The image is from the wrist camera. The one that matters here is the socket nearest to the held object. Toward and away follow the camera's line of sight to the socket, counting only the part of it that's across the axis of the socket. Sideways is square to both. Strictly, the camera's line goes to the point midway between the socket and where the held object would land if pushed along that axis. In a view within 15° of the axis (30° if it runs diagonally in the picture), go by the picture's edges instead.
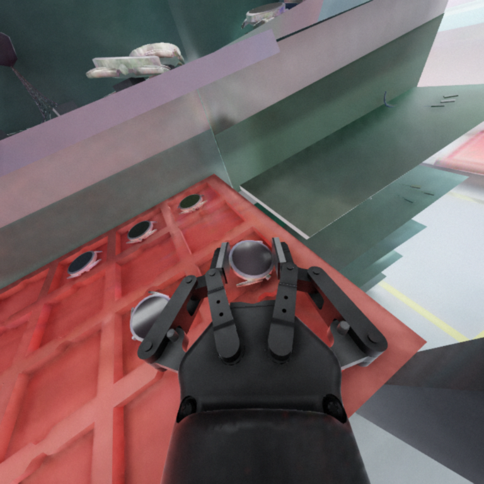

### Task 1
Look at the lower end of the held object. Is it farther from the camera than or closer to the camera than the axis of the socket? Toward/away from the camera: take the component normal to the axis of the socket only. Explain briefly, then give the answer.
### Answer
Leading end at (250, 262), socket at (237, 261)
Gap along the axis ≈ 11.8 mm
Pushed straight in, it lands at (252, 268)
Its miss has a component of 12.1 px closer to the camera
Scale that way ≈ 0.73 px/mm
Offset = 12.1 / 0.73 = 16.6 mm
So: closer
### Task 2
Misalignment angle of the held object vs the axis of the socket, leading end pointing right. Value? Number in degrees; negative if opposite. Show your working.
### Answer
Leading end at (250, 262)
10 mm back along its center line: (251, 257)
If it were straight, that would be at (248, 257)
The difference has a component of 3.2 px right
At about 0.99 px/mm, that's 3.2 / 0.99 = 3.2 mm
Its top leans asin(3.2 / 10) = 19° that way, so its leading end points left
So: -19
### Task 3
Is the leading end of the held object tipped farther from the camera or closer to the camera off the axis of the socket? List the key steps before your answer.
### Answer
Leading end at (250, 262)
10 mm back along its center line: (251, 257)
If it were straight, that would be at (248, 257)
The difference has a component of 1.2 px closer to the camera
At about 0.81 px/mm, that's 1.2 / 0.81 = 1.5 mm
Its top leans asin(1.5 / 10) = 9° that way, so its leading end points farther from the camera
So: farther
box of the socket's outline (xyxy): [193, 224, 292, 315]
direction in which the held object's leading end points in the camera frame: [-0.10, 0.62, 0.78]
